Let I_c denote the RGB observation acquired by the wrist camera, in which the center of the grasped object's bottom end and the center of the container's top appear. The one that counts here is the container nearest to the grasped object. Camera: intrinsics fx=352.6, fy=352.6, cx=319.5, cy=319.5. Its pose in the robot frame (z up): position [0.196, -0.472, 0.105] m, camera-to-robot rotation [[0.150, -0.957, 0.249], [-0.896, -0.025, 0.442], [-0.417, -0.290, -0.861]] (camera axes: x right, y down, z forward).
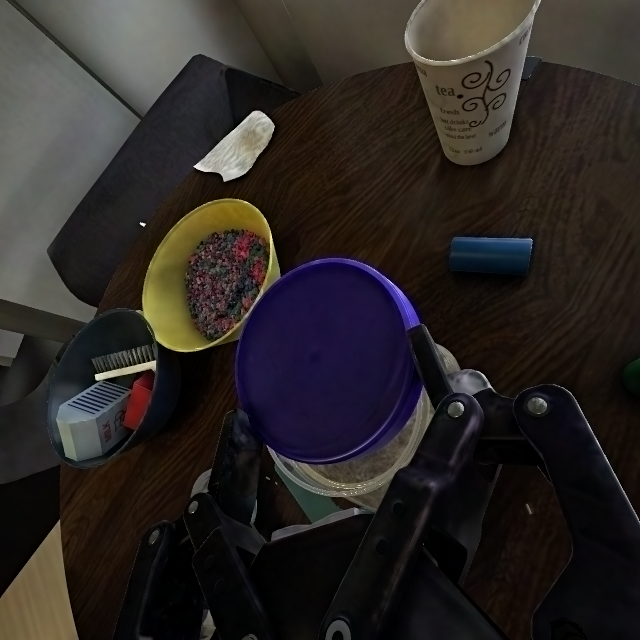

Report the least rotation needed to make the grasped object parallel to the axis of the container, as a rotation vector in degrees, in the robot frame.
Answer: [4, 3, 0]
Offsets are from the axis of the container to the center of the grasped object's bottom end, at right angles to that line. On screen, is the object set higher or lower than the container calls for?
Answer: higher
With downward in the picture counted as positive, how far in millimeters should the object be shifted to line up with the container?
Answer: +17.7 mm
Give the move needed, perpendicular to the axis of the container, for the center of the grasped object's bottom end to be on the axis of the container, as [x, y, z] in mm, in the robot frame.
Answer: [-18.3, -0.2, 0.0]
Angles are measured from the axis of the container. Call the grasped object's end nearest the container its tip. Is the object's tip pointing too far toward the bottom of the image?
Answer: No
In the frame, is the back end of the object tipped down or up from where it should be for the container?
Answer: down
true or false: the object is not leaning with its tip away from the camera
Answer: true
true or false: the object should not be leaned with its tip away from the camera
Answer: false
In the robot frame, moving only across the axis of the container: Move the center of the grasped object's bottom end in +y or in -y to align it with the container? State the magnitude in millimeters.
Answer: 0.2 mm -y
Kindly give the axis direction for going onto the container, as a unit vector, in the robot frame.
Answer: [0.00, 0.00, -1.00]
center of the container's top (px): x=332, y=398
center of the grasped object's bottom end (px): x=329, y=358
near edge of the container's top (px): x=419, y=434
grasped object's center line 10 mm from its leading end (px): x=319, y=355
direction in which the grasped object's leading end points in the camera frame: [0.49, 0.24, 0.84]
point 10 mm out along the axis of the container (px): x=324, y=396
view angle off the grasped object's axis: 30 degrees
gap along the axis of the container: 10.0 mm
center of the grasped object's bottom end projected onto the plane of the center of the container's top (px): x=336, y=362
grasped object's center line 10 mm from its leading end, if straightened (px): x=320, y=354
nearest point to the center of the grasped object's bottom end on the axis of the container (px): x=324, y=396
